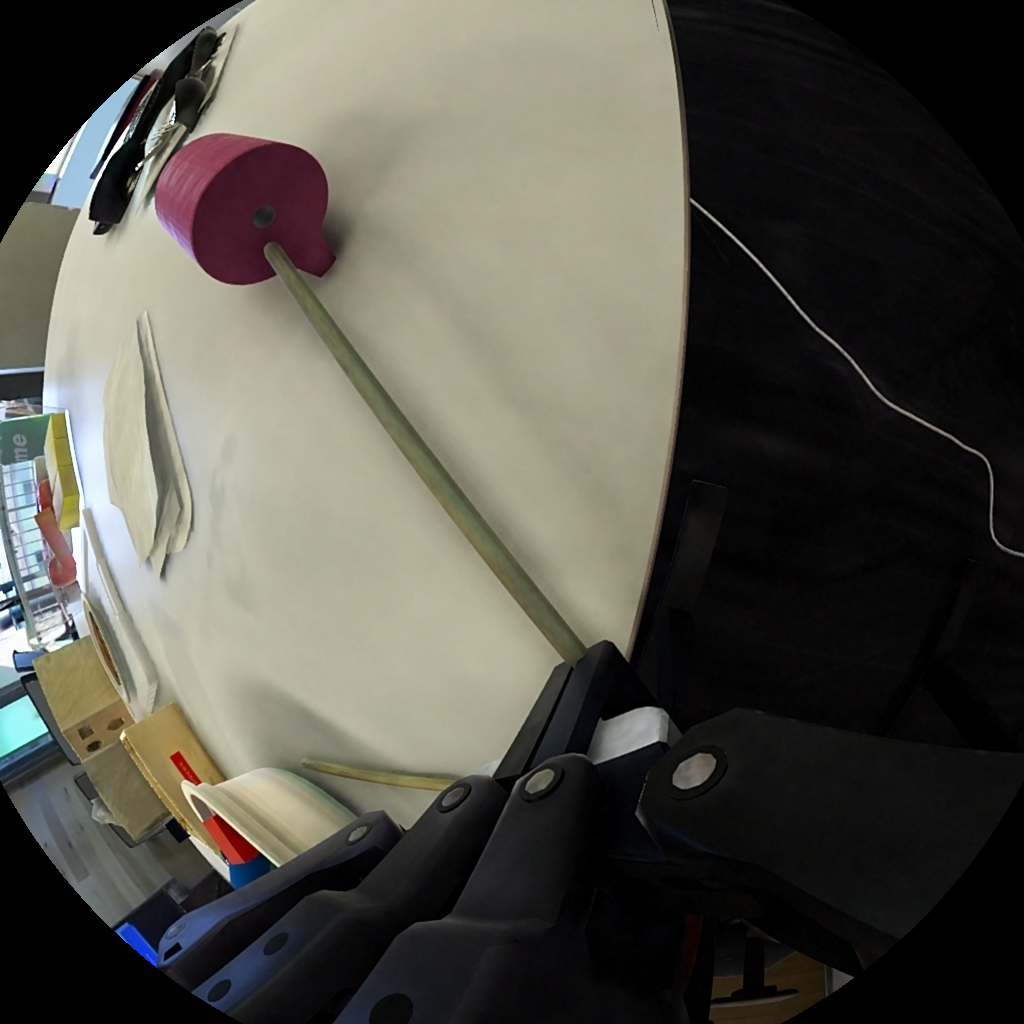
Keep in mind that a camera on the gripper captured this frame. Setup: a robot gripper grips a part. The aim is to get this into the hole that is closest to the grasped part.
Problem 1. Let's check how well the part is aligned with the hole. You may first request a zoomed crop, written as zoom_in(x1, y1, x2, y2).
zoom_in(170, 170, 310, 310)
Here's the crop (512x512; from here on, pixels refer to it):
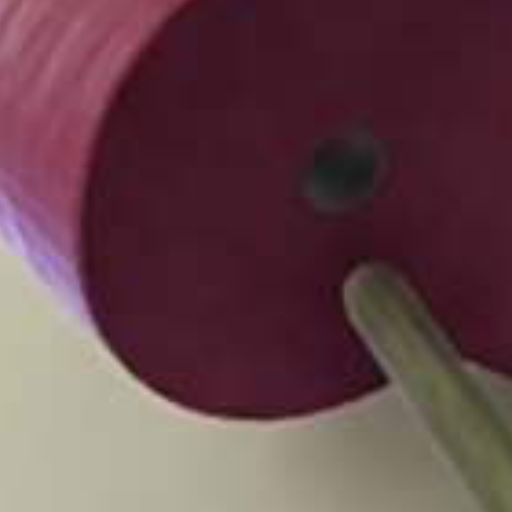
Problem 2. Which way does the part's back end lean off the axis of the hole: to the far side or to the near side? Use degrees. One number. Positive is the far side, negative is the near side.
5
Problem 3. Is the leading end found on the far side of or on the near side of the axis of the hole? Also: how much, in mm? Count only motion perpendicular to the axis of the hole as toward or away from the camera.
6 mm to the far side
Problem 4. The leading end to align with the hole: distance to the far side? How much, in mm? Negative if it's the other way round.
-6
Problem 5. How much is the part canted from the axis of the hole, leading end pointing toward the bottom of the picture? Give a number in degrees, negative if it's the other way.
-12
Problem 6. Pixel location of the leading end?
[364, 279]
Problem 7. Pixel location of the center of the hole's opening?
[343, 170]
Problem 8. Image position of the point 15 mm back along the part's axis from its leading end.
[436, 385]
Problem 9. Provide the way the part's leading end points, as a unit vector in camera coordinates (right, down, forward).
[-0.61, -0.79, -0.02]
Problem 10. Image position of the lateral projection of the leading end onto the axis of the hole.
[356, 178]
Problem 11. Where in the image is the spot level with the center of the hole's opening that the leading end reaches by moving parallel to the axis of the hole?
[351, 271]
